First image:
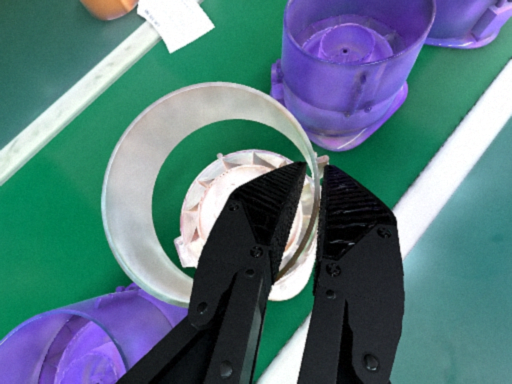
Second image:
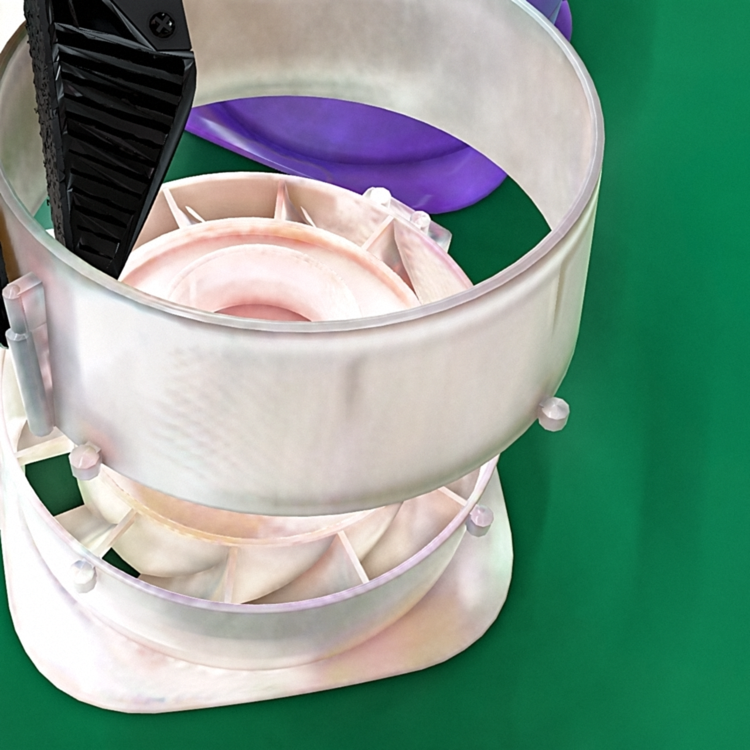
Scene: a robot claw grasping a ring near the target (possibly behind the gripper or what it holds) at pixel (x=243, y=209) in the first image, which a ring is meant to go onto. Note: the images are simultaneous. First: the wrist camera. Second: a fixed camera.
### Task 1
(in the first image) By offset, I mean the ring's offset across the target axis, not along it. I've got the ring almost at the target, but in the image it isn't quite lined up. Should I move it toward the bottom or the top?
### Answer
bottom
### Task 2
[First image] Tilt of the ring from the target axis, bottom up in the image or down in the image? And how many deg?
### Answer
up, 8 degrees
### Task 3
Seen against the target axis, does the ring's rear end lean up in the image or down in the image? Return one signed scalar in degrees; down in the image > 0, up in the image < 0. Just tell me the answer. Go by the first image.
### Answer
+8
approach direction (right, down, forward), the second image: [-0.12, 0.51, 0.85]
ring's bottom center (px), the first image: [228, 198]
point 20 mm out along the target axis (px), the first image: [237, 203]
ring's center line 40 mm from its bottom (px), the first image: [207, 189]
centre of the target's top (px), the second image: [260, 328]
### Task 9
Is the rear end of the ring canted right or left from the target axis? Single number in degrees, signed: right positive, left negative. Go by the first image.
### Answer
-1
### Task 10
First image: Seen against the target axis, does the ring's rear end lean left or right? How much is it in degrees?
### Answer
left, 1 degree
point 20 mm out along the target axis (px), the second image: [264, 279]
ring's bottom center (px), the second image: [295, 274]
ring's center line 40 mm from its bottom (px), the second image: [298, 134]
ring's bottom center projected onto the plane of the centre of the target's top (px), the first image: [236, 206]
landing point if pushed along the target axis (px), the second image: [289, 328]
